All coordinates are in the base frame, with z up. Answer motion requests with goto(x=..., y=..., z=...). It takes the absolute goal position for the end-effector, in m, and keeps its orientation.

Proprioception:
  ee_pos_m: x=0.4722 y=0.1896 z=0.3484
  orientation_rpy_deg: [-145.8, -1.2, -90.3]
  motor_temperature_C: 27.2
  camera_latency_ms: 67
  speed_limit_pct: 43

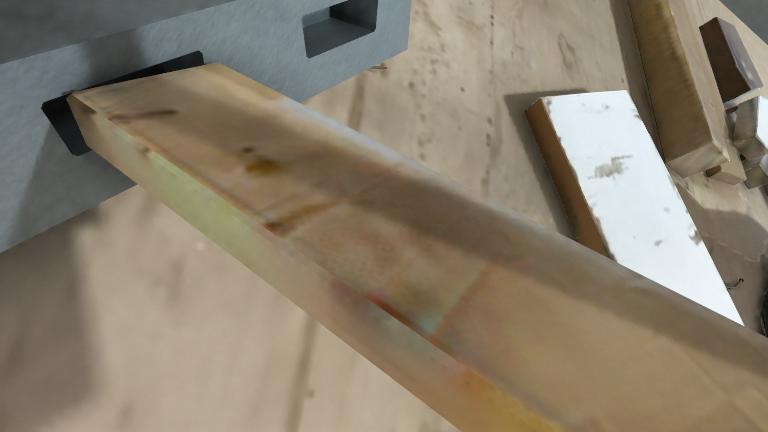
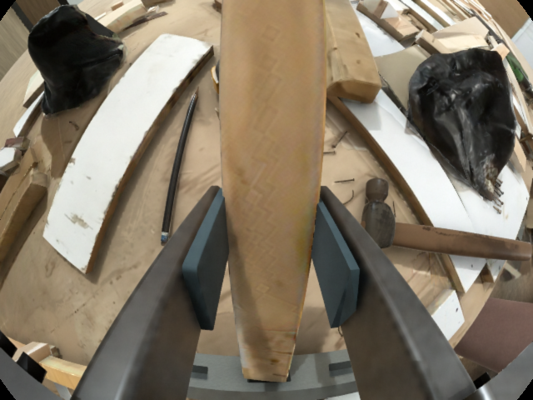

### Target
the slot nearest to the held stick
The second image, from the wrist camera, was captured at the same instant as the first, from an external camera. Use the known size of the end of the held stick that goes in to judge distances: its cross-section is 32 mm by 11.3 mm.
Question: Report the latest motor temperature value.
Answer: 27.2 C
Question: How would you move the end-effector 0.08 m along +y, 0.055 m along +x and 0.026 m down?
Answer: goto(x=0.5272, y=0.2696, z=0.3224)
